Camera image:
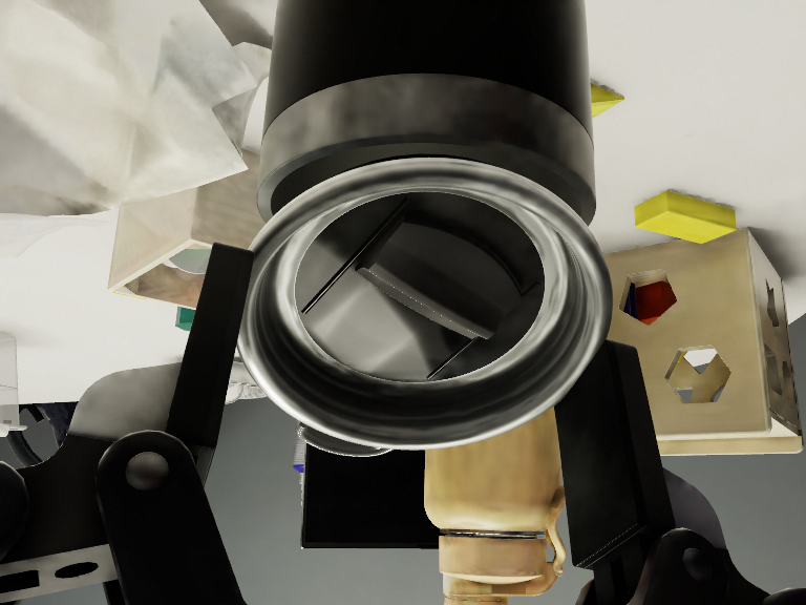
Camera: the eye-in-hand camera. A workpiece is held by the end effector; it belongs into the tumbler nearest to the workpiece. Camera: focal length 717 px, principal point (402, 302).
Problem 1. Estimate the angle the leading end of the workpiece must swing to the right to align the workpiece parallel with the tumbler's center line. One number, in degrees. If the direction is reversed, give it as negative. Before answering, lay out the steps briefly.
Leading end at (419, 292)
10 mm back along its center line: (422, 327)
If it were straight, that would be at (418, 341)
The difference has a component of 3.4 px to the right
At about 5.21 px/mm, that's 3.4 / 5.21 = 0.7 mm
Its rear end leans asin(0.7 / 10) = 4° that way, so its leading end points to the left
So: 4
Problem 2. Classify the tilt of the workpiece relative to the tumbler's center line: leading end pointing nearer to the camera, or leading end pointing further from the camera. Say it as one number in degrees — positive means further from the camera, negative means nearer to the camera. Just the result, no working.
32
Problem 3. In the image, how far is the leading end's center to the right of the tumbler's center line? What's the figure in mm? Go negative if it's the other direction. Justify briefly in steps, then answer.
Leading end at (419, 292), tumbler at (424, 219)
Gap along the axis ≈ 18.3 mm
Pushed straight in, it lands at (421, 208)
Its miss has a component of 3.1 px to the left
Scale that way ≈ 4.76 px/mm
Offset = 3.1 / 4.76 = 0.7 mm
So: -0.7
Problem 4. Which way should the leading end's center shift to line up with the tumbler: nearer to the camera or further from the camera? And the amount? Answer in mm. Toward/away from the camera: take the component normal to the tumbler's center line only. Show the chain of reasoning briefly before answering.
Leading end at (419, 292), tumbler at (424, 219)
Gap along the axis ≈ 18.3 mm
Pushed straight in, it lands at (421, 208)
Its miss has a component of 10.5 px nearer to the camera
Scale that way ≈ 1.93 px/mm
Offset = 10.5 / 1.93 = 5.4 mm
So: 5.4 mm further
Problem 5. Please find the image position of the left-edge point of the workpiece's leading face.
(257, 295)
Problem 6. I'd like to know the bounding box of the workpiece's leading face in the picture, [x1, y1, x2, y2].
[257, 149, 580, 399]
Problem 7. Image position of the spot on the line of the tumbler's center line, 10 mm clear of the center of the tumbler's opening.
(423, 263)
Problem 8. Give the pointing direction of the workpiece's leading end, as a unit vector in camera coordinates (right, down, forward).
[-0.03, -0.66, 0.75]
